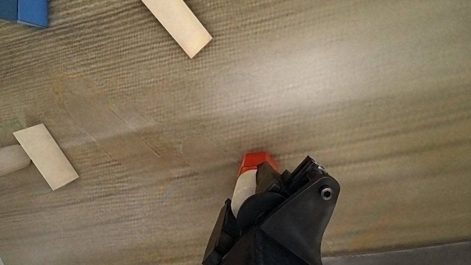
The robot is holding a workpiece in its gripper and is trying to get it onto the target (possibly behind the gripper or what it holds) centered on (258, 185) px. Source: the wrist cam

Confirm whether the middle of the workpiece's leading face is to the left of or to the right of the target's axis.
Left
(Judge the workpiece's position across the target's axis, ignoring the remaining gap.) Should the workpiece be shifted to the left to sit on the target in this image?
No
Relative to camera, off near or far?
Near
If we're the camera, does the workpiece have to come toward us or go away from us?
away from us
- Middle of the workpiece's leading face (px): (255, 187)
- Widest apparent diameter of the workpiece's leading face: 38 px
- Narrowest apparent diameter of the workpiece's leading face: 35 px
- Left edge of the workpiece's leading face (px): (236, 185)
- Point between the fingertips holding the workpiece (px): (254, 191)
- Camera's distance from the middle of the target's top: 20.4 cm
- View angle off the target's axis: 25 degrees
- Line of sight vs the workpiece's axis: 25 degrees
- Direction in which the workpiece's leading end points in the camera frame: [0.12, -0.20, 0.97]
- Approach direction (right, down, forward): [0.13, -0.20, 0.97]
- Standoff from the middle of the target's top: 21.9 mm
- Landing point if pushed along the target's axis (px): (256, 176)
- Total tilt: 0 degrees
